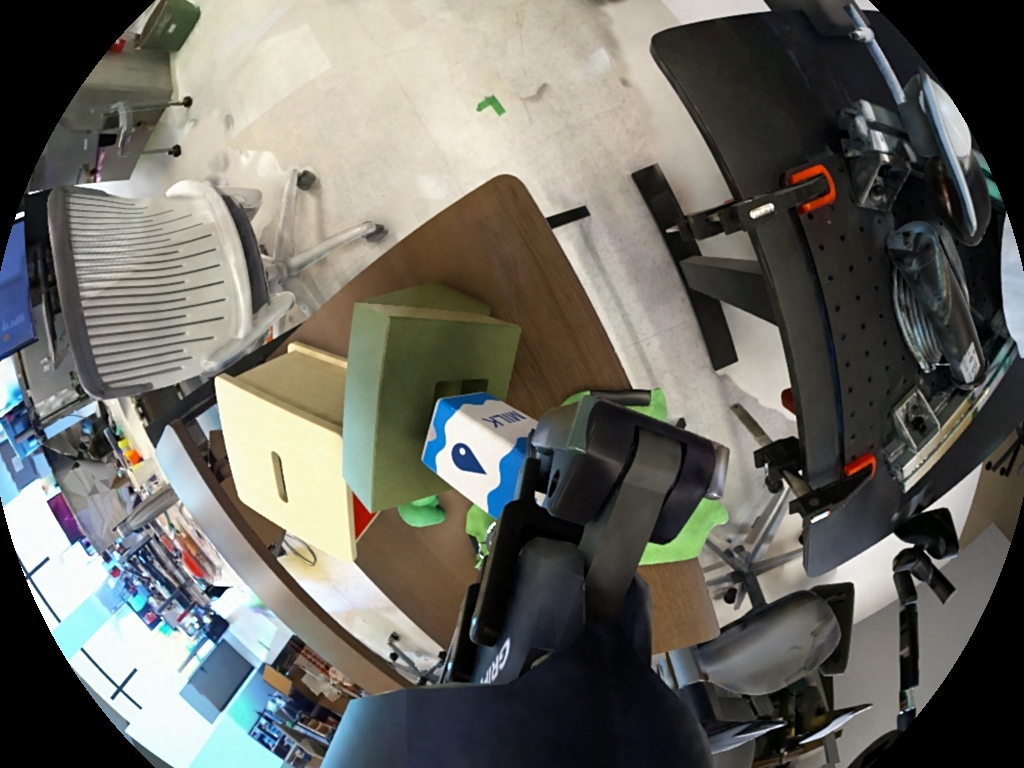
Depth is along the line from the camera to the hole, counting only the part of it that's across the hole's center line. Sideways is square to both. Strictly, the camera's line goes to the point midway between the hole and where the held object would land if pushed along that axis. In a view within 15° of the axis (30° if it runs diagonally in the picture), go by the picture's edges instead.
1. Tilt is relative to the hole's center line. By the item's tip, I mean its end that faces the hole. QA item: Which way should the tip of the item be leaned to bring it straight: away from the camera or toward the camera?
The tip should be leaned 10.2° away from the camera.

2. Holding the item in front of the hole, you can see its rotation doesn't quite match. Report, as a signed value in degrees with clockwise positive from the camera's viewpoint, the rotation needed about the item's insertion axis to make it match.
-2.1 degrees

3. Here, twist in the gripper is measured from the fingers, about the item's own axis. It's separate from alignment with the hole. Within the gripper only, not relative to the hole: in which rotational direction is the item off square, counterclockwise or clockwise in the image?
Counterclockwise

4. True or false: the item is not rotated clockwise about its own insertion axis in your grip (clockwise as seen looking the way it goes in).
True

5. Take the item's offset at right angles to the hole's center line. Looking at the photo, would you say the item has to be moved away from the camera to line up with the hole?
Yes

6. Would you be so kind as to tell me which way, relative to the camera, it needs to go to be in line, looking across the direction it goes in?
Away from the camera

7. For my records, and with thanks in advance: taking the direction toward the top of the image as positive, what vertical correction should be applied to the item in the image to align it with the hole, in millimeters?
+8.2 mm

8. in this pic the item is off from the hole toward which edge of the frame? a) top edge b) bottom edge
b

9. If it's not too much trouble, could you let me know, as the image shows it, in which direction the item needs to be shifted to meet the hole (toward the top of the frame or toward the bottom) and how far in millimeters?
Toward the top of the frame, 8.2 mm
